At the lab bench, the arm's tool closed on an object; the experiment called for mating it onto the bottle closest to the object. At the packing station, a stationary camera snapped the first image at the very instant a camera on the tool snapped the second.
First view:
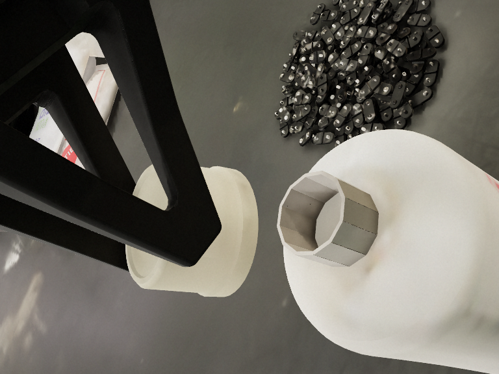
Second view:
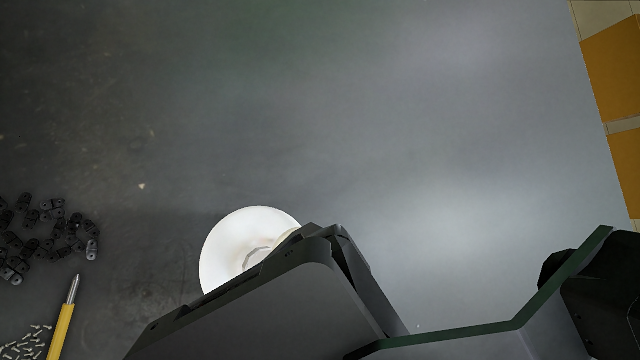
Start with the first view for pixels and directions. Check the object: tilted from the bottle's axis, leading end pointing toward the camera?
Yes

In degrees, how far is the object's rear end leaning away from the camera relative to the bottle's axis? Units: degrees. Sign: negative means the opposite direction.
8

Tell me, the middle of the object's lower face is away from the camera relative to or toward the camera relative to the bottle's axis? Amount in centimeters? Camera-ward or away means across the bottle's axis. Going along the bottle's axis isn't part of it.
Toward, 0.57 cm

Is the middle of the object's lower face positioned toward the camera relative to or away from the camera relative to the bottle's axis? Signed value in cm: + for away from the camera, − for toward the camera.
-0.57

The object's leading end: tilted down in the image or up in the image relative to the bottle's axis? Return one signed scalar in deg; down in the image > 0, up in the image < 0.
-10
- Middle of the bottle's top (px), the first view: (309, 212)
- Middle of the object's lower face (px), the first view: (224, 232)
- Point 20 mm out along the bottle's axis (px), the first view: (270, 197)
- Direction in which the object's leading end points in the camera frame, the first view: [0.84, 0.15, 0.52]
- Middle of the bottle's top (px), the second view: (267, 271)
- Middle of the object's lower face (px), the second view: (298, 259)
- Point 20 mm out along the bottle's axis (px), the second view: (272, 274)
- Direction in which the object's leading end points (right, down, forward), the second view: [-0.50, 0.06, 0.87]
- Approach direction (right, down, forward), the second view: [-0.31, 0.14, 0.94]
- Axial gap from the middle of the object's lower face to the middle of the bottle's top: 3.82 cm
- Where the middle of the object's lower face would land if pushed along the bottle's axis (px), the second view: (285, 254)
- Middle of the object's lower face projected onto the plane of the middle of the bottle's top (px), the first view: (305, 257)

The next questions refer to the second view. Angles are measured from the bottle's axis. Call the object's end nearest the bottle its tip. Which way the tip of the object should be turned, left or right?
It should be turned to the right.

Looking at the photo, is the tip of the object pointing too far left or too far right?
It's pointing too far left.

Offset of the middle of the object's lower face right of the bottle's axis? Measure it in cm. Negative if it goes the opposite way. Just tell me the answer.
1.26

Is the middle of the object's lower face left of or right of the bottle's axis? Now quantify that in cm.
Right, 1.26 cm

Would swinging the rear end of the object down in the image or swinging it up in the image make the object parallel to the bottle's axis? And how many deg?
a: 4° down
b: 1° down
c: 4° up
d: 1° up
c

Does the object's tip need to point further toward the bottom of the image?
Yes
